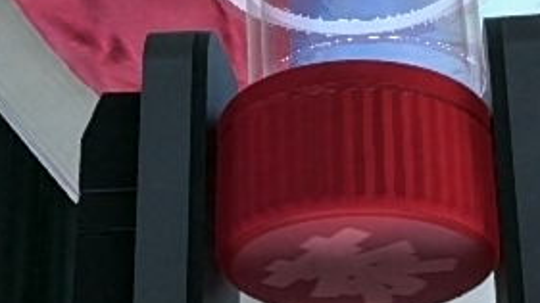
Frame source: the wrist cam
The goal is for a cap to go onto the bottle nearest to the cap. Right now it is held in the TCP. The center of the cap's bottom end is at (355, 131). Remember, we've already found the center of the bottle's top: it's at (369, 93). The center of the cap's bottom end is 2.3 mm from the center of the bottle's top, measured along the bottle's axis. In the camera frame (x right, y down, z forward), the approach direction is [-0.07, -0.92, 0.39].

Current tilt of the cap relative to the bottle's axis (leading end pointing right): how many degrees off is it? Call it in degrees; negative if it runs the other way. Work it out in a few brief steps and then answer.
Leading end at (355, 131)
10 mm back along its center line: (357, 216)
If it were straight, that would be at (361, 219)
The difference has a component of 3.9 px left
At about 9.67 px/mm, that's 3.9 / 9.67 = 0.4 mm
Its tail end leans asin(0.4 / 10) = 2° that way, so its leading end points right
=> +2
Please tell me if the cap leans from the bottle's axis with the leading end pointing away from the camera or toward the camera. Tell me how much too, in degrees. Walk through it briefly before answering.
If it were straight, the cap would be seen about 66° from end-on
It's seen about 61° from end-on
Its tail end leans 66 - 61 = 5° toward the camera, so its leading end points away from the camera
=> Away, 5°
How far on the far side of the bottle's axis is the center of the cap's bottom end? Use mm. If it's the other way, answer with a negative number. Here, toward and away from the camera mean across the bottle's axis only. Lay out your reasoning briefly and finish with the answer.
Leading end at (355, 131), bottle at (369, 93)
Gap along the axis ≈ 2.3 mm
Pushed straight on, it lands at (354, 112)
Its miss has a component of 17.3 px away from the camera
Scale that way ≈ 4.05 px/mm
Offset = 17.3 / 4.05 = 4.3 mm
=> +4.3
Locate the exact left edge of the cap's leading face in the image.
(218, 136)
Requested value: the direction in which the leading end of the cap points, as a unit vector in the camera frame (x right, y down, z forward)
[-0.03, -0.88, 0.47]
